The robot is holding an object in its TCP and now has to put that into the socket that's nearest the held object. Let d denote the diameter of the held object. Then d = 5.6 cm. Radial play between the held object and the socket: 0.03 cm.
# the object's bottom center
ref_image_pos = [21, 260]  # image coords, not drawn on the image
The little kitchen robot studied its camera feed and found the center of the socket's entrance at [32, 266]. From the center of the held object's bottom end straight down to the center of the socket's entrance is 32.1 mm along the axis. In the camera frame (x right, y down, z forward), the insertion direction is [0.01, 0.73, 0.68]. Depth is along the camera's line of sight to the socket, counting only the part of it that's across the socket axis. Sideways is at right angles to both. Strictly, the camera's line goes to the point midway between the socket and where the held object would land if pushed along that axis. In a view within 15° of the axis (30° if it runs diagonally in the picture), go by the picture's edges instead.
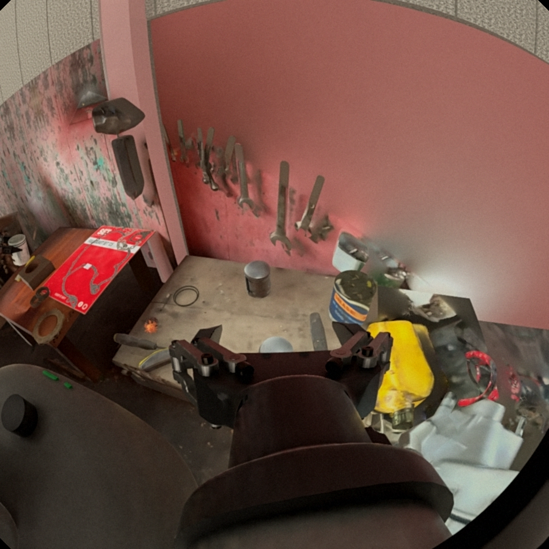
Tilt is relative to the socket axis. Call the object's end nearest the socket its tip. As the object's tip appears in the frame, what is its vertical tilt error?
Tip tilted down
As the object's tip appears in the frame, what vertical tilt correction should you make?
Tip tilted up
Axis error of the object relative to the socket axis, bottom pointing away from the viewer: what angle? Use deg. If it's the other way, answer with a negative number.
8
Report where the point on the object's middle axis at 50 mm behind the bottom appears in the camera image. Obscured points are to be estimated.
[17, 245]
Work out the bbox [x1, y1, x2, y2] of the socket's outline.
[25, 260, 39, 273]
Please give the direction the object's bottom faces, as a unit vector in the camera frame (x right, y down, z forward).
[-0.23, 0.81, 0.53]
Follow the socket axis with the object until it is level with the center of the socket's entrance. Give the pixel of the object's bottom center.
[27, 268]
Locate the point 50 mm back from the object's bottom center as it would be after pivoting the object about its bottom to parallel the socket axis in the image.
[13, 246]
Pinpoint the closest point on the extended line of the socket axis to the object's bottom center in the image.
[26, 258]
